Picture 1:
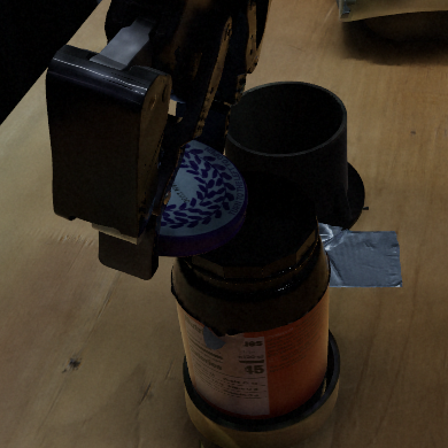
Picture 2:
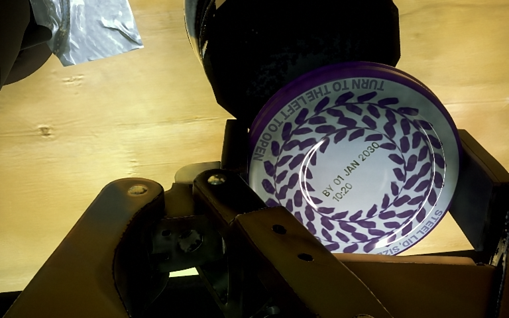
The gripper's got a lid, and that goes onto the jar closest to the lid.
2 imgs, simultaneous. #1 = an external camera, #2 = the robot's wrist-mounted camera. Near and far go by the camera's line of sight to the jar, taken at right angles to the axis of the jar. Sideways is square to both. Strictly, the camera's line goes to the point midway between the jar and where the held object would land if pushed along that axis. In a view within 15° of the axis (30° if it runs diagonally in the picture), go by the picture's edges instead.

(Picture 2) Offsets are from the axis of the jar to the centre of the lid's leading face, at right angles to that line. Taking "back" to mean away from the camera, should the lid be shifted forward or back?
forward
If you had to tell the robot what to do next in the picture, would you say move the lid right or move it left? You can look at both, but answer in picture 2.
I'd say move it left.
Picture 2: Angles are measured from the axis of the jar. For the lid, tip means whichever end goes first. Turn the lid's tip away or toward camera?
toward
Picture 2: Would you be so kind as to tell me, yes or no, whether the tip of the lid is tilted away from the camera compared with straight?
Yes
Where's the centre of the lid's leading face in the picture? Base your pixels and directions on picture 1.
(165, 198)
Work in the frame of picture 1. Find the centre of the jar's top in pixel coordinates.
(246, 216)
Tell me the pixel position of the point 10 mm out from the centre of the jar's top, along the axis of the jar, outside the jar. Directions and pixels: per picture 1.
(245, 198)
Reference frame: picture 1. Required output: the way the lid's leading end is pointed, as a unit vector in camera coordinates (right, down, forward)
[-0.24, 0.72, 0.66]
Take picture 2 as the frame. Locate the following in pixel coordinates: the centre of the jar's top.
(303, 58)
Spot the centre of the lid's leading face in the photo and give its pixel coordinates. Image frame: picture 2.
(348, 165)
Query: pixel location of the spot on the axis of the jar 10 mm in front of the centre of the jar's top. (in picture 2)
(310, 74)
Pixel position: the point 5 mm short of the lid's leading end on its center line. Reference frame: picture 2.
(350, 172)
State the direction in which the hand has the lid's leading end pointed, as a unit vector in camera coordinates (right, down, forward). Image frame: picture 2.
[0.00, -0.42, 0.91]
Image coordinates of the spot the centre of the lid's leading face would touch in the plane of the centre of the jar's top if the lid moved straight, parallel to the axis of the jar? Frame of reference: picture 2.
(336, 135)
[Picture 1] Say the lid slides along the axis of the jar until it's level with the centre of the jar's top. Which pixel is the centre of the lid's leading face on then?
(170, 226)
